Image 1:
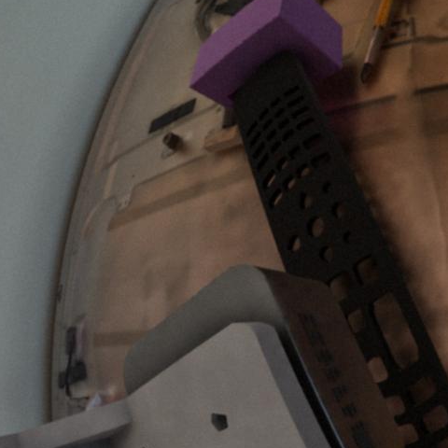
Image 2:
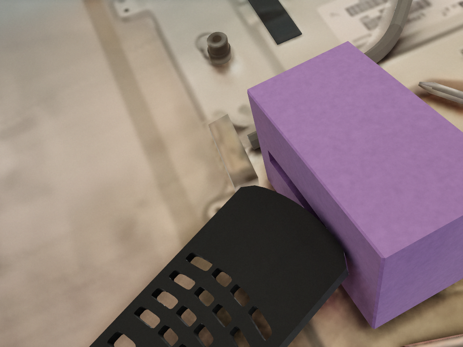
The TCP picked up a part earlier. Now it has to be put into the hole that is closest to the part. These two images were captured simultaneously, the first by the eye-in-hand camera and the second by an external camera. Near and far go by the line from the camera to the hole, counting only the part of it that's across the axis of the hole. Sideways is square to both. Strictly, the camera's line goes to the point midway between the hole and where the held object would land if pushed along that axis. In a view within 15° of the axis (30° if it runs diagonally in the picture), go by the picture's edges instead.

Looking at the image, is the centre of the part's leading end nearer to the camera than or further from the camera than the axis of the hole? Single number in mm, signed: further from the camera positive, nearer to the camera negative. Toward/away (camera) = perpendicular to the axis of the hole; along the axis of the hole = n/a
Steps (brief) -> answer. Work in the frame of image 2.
Image 2: leading end at [304, 211], hole at [300, 197]
Image 1: leading end at [259, 72], hole at [256, 80]
Let g be the gap along the axis, d the offset away from image 2's camera, and s the offset downward in image 2
s ≈ 4.7 mm
In image 2 it looks 1.1 mm out along the axis: 0.97 g + 0.23 d = 1.1
In image 1 it looks -5.1 mm out along the axis: 0.71 g + 0.65 d - 0.26 s = -5.1
Solving: g = 3.4 mm, d = -9.7 mm
Answer: -9.7

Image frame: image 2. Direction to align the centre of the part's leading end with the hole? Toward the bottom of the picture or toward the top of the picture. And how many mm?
Up, 4.7 mm

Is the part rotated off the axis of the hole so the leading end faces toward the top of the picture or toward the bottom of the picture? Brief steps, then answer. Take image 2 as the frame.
Leading end at [304, 211]
50 mm back along its center line: [205, 321]
If it were straight, that would be at [175, 279]
The difference has a component of 51.1 px toward the bottom of the picture
At about 3.06 px/mm, that's 51.1 / 3.06 = 16.7 mm
Its tail end leans asin(16.7 / 50) = 20° that way, so its leading end points toward the top of the picture
Answer: Up
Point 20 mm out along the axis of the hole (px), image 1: [253, 103]
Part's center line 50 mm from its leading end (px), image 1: [280, 127]
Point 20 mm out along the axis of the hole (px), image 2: [253, 222]
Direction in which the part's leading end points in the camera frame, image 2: [0.68, -0.71, 0.17]
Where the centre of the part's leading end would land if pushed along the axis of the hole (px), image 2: [312, 206]
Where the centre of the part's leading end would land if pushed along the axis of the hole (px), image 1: [260, 68]

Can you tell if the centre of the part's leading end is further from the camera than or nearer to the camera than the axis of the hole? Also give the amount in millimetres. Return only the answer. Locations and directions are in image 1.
Nearer, 10.9 mm

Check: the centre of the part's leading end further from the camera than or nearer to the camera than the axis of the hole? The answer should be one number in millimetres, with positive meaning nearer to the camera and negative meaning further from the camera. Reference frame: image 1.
+10.9
